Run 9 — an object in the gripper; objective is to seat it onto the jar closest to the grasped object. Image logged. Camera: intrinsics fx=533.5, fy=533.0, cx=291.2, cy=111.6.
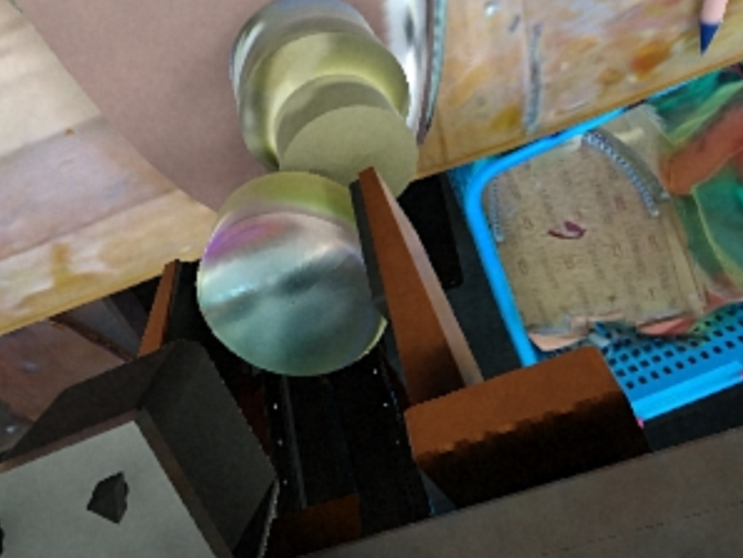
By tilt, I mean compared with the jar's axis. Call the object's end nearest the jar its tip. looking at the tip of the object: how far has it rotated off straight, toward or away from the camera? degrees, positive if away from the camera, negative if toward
+12°
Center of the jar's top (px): (350, 166)
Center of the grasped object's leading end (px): (297, 250)

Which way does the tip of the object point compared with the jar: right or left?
Right

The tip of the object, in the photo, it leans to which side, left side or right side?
right
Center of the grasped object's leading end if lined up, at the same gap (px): (358, 182)

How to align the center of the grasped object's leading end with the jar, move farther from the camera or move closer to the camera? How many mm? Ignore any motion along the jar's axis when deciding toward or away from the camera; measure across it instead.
Closer, 15.7 mm
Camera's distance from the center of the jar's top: 14.9 cm
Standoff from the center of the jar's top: 8.1 mm
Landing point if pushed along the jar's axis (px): (293, 231)
